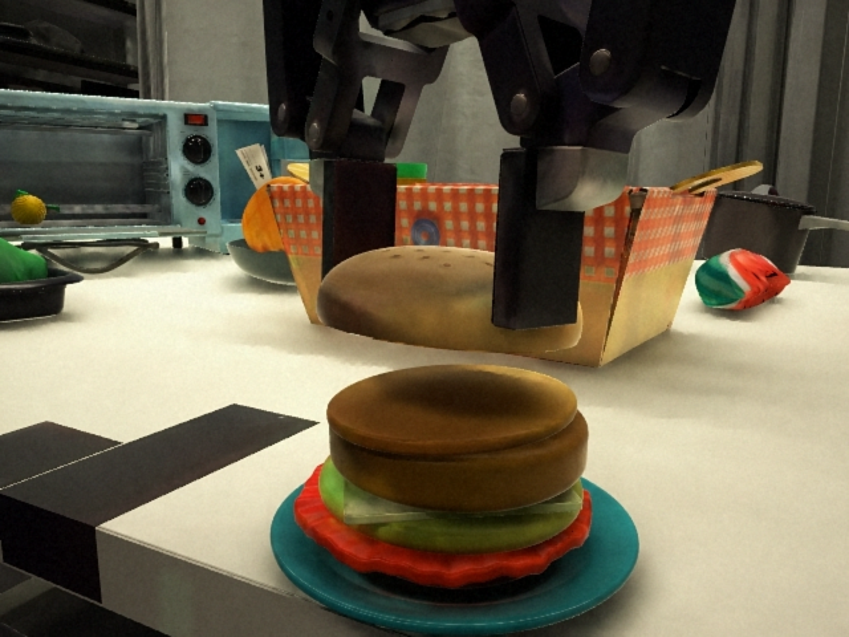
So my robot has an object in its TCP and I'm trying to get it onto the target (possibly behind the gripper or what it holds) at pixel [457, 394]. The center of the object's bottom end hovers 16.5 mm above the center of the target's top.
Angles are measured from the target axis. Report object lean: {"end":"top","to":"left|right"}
{"end":"top","to":"right"}
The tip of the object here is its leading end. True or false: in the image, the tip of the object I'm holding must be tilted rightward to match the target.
True
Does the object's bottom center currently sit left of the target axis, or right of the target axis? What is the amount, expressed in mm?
2.9 mm left
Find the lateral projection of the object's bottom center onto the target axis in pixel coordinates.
[458, 333]
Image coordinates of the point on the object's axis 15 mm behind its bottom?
[452, 273]
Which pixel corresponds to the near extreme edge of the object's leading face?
[446, 351]
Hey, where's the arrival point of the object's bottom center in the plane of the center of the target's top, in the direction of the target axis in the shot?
[446, 390]
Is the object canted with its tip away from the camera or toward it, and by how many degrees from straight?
Tip toward the camera, 4°
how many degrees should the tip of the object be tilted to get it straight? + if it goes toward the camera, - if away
-4°
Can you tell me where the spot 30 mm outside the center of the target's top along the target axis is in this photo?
[459, 281]
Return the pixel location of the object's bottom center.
[447, 330]
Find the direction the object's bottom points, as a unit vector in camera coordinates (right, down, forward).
[-0.09, 0.99, 0.12]
